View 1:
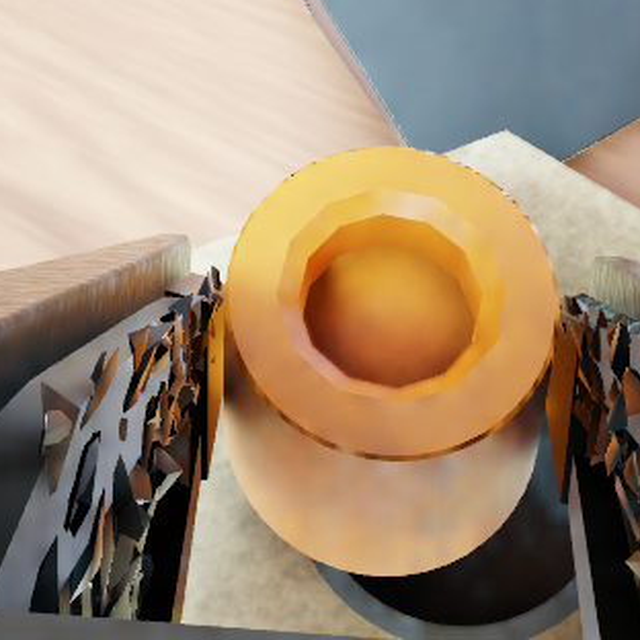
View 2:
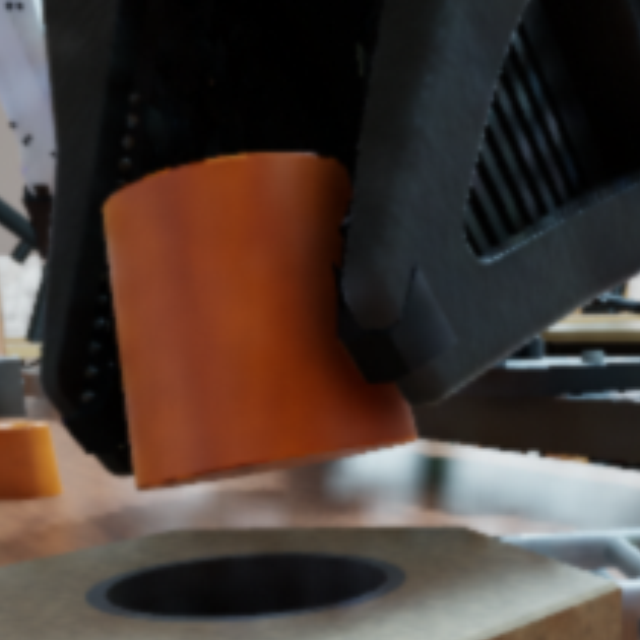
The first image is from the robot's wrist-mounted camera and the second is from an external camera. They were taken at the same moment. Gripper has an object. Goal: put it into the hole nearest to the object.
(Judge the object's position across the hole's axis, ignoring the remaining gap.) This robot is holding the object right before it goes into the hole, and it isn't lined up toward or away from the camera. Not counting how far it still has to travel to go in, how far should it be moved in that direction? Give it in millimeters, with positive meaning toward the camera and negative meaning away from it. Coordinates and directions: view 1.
+3 mm

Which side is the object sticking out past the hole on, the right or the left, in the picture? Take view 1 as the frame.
left

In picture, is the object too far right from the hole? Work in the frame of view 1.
No

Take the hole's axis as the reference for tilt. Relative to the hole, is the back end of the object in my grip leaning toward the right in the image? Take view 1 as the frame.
Yes

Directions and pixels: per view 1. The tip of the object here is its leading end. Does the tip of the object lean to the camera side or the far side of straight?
It leans to the far side, by 6.7°.

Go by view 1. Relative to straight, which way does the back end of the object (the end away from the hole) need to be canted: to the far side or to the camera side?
Far side

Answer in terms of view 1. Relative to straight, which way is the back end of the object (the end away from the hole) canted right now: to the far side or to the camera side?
Camera side
